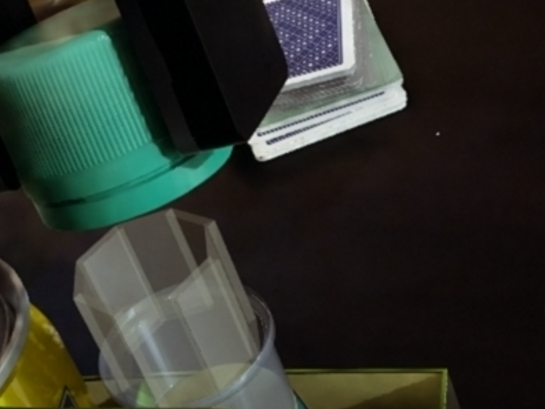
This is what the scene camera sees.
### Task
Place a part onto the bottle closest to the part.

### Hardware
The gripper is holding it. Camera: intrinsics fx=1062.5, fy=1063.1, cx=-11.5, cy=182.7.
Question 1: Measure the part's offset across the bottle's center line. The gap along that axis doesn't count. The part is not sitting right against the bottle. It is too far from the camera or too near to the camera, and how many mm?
Too near to the camera, by 1 mm.
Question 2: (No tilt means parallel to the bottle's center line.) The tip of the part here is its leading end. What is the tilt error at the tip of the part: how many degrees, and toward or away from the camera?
13° toward the camera
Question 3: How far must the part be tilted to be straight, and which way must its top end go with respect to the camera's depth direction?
13 degrees, top end toward the camera
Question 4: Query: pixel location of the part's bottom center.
[136, 180]
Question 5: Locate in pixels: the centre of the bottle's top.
[144, 259]
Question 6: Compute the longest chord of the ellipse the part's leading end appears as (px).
206
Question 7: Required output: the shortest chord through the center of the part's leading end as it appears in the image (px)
64
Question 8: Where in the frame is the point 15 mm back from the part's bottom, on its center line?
[87, 70]
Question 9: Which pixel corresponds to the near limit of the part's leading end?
[152, 211]
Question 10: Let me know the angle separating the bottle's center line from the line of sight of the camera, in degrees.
55
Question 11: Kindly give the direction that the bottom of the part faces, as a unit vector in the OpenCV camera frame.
[0.42, 0.87, 0.26]
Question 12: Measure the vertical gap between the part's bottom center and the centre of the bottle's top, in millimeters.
12
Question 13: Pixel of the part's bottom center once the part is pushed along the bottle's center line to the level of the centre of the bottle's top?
[169, 252]
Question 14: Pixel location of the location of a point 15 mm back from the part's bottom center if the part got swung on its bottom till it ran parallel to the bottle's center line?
[89, 79]
